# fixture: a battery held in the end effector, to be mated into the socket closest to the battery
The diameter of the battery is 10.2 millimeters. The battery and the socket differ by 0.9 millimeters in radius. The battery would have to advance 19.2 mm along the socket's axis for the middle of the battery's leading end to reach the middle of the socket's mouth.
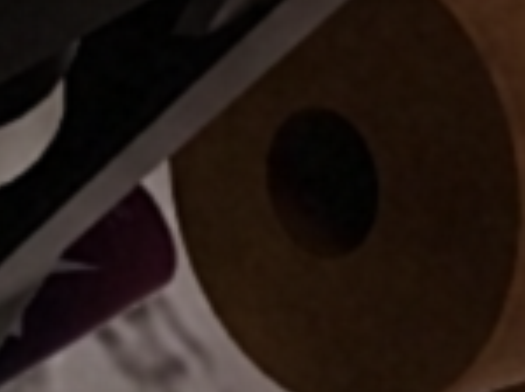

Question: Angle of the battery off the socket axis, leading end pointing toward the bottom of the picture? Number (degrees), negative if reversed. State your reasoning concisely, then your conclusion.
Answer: Leading end at (137, 220)
10 mm back along its center line: (23, 287)
If it were straight, that would be at (19, 244)
The difference has a component of 44.2 px toward the bottom of the picture
At about 14.61 px/mm, that's 44.2 / 14.61 = 3.0 mm
Its tail end leans asin(3.0 / 10) = 17° that way, so its leading end points toward the top of the picture
Answer: -17

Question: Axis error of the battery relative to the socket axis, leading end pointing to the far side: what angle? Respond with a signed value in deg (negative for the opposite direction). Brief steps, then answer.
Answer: If it were straight, the battery would be seen about 54° from end-on
It's seen about 64° from end-on
Its tail end leans 64 - 54 = 10° to the far side, so its leading end points to the near side
Answer: -10

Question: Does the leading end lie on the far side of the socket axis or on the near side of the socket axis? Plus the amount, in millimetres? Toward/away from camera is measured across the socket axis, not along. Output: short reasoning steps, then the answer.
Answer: Leading end at (137, 220), socket at (319, 183)
Gap along the axis ≈ 19.2 mm
Pushed straight in, it lands at (338, 180)
Its miss has a component of 19.0 px to the near side
Scale that way ≈ 9.26 px/mm
Offset = 19.0 / 9.26 = 2.1 mm
Answer: 2.1 mm to the near side

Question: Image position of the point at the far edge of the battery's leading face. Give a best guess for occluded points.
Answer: (104, 224)

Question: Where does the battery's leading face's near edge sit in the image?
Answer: (173, 217)

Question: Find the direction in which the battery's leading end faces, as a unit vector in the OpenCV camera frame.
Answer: [0.83, -0.47, 0.29]

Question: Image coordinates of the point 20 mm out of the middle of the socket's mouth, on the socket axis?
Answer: (111, 224)

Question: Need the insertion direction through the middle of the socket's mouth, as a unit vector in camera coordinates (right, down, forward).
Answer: [0.88, -0.16, 0.44]

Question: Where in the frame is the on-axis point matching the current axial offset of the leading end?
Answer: (120, 222)
